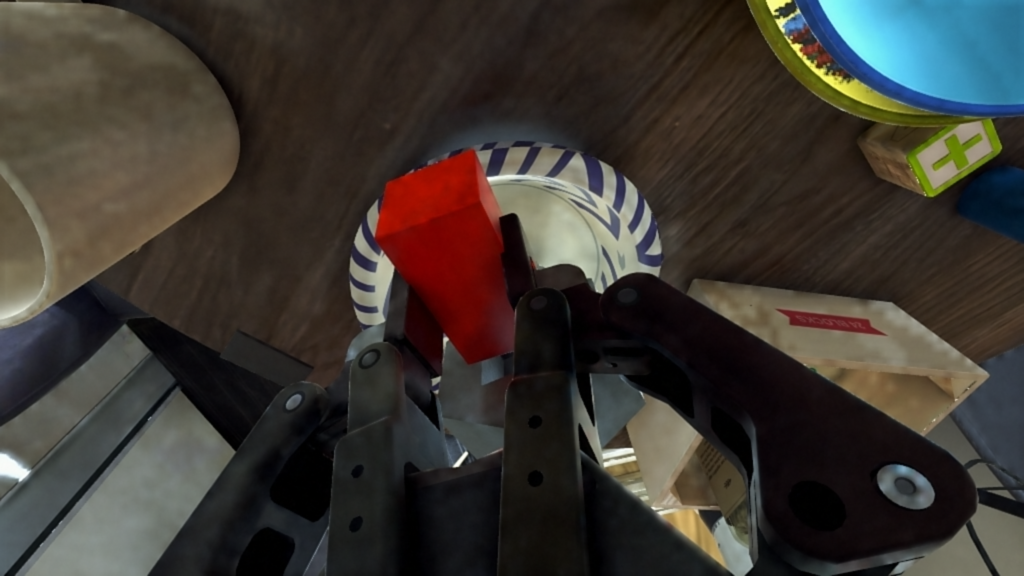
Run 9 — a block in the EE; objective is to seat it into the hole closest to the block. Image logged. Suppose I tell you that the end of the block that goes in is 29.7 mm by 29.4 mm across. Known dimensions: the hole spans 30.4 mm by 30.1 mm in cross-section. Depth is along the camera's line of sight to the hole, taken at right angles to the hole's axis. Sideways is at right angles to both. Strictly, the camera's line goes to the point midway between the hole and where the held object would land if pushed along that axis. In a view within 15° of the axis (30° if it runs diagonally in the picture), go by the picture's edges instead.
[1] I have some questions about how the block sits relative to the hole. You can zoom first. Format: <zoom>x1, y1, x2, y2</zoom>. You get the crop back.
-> <zoom>340, 110, 690, 460</zoom>
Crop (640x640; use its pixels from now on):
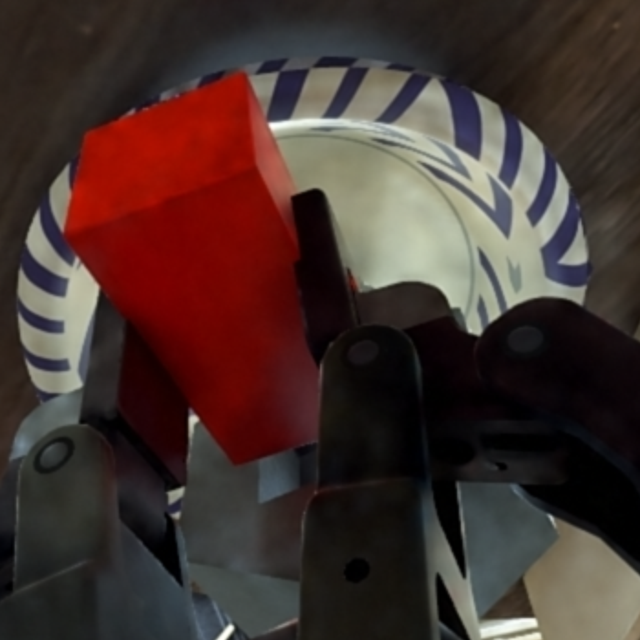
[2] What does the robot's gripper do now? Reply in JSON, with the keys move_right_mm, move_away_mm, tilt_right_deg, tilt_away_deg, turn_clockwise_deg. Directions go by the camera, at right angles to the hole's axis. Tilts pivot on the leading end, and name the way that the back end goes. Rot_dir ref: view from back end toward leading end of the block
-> {"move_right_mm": 0.1, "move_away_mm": -1.8, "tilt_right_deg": -4, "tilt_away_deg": 13, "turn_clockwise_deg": 0}
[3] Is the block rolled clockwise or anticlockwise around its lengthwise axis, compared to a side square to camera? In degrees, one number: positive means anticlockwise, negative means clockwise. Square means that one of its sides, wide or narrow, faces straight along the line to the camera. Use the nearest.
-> -17
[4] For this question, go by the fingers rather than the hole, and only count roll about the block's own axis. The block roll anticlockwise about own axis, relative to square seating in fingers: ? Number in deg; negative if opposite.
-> -1
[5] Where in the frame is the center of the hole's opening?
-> (322, 425)
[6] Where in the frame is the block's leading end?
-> (297, 390)
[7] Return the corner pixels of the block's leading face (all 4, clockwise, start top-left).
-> (228, 360), (356, 318), (379, 424), (232, 469)
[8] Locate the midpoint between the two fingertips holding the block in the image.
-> (233, 265)
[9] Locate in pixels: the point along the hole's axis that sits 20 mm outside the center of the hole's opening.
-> (274, 356)
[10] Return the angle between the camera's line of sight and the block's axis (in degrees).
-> 44
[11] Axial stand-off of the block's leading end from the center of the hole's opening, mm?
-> 9 mm
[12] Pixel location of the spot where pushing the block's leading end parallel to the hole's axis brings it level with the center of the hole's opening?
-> (319, 420)
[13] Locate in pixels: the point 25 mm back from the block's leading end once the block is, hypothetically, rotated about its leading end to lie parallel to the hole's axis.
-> (233, 298)
